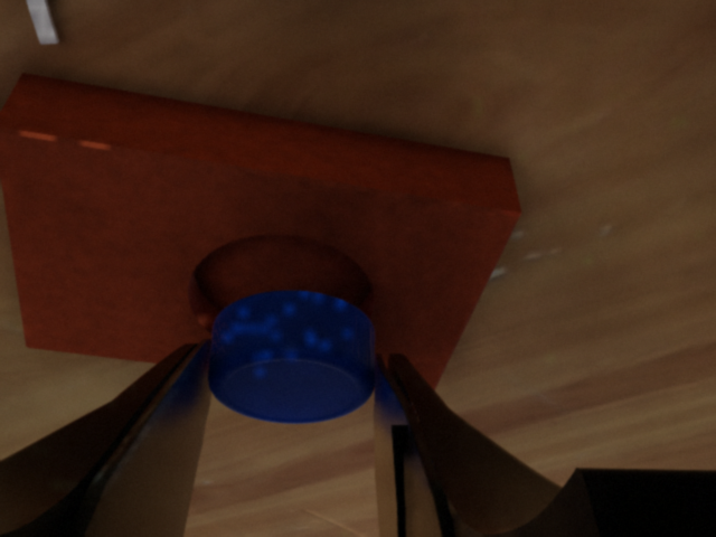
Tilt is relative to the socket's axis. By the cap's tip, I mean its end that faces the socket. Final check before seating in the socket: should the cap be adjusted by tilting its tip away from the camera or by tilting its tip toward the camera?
It should be adjusted by tilting its tip 9° away from the camera.

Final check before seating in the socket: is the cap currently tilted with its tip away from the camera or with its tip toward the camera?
It is tilted with its tip 9° toward the camera.

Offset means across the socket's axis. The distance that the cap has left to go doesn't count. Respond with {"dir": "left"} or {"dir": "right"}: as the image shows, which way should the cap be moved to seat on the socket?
{"dir": "left"}

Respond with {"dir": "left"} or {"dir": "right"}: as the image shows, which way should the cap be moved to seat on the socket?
{"dir": "left"}

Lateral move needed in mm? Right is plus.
-2.9 mm
